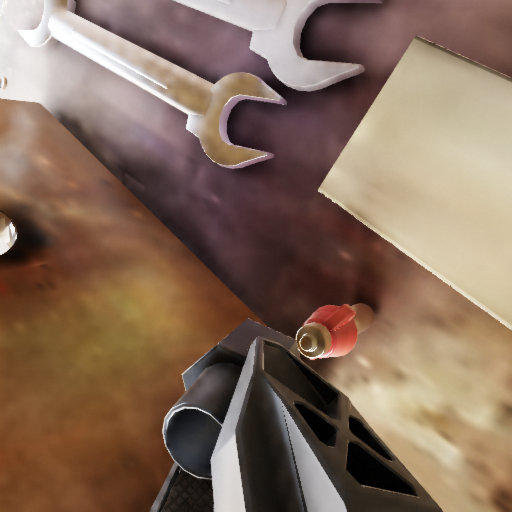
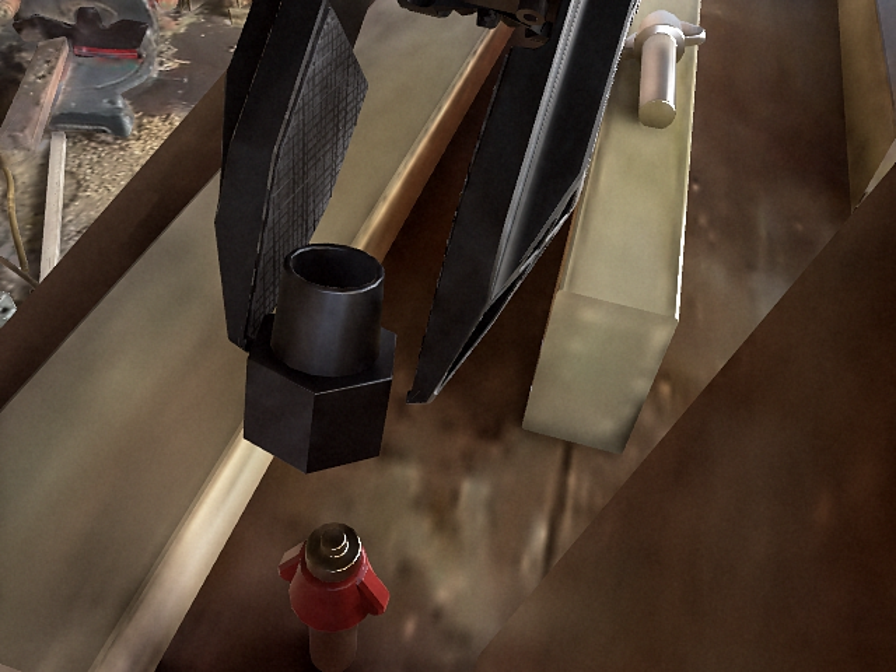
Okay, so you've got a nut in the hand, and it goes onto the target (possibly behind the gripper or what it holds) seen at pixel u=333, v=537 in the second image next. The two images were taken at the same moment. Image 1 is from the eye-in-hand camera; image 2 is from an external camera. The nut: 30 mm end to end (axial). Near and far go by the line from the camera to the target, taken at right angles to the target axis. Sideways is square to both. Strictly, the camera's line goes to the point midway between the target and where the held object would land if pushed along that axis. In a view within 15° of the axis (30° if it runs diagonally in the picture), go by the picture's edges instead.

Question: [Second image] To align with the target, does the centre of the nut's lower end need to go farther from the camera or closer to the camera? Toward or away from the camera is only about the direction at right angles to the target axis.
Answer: closer
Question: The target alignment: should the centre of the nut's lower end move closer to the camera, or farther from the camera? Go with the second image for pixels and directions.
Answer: closer
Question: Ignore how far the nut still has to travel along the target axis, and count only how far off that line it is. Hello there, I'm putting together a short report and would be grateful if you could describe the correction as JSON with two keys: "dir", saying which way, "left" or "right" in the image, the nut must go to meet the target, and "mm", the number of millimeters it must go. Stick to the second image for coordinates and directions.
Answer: {"dir": "right", "mm": 2.8}
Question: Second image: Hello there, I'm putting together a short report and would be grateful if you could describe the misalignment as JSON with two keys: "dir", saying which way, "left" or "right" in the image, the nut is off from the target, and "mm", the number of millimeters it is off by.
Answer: {"dir": "left", "mm": 2.8}
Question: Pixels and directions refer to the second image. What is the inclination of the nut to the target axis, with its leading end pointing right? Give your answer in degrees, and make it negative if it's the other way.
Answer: -6
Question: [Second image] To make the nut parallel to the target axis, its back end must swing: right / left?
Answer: left
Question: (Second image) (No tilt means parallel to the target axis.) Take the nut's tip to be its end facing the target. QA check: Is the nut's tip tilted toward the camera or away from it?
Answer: The tip is tilted 13° toward the camera.
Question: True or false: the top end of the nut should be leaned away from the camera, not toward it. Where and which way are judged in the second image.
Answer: False
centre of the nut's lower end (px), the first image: (259, 367)
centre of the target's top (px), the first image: (305, 344)
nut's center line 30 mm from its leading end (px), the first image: (197, 442)
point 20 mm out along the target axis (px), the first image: (272, 360)
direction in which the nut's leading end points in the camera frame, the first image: [0.37, -0.19, 0.91]
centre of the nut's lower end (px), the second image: (316, 424)
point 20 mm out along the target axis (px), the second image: (333, 478)
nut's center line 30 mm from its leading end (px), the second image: (334, 265)
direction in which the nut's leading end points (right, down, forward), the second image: [-0.18, 0.83, 0.53]
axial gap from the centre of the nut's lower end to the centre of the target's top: 31.8 mm
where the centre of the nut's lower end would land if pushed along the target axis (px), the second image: (318, 525)
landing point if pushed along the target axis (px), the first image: (315, 338)
